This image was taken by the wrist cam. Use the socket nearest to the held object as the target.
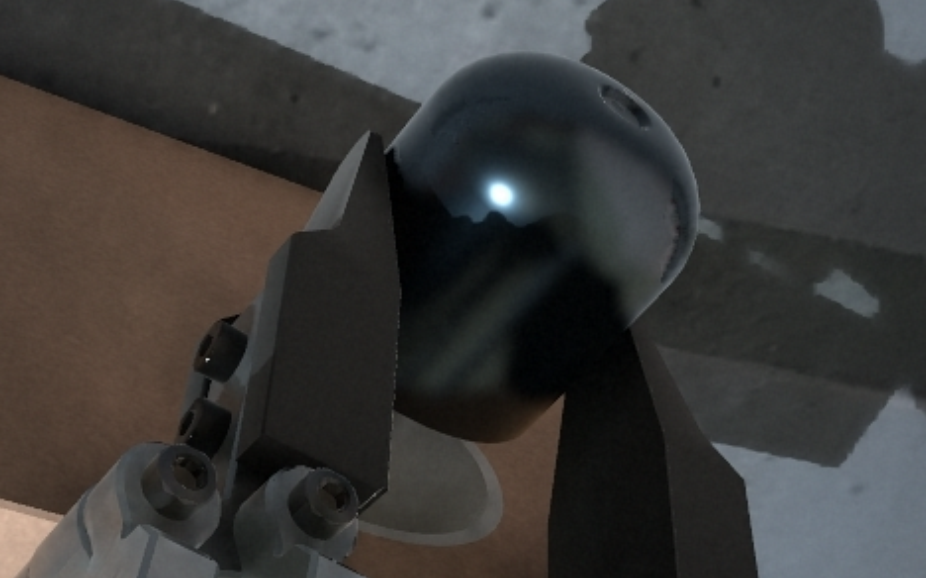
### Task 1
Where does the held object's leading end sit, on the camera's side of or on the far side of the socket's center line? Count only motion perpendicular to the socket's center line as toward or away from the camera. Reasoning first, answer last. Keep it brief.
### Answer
Leading end at (417, 339), socket at (357, 443)
Gap along the axis ≈ 15.0 mm
Pushed straight in, it lands at (368, 428)
Its miss has a component of 18.5 px away from the camera
Scale that way ≈ 3.9 px/mm
Offset = 18.5 / 3.9 = 4.7 mm
Answer: Far side
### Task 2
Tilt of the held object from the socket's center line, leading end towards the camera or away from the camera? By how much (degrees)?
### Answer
Away, 7 degrees
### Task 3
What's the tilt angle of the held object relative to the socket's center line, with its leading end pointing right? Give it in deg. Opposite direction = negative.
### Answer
-11
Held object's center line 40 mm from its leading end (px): (615, 117)
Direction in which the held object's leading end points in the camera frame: [-0.56, 0.66, 0.51]
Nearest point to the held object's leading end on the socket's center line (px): (406, 352)
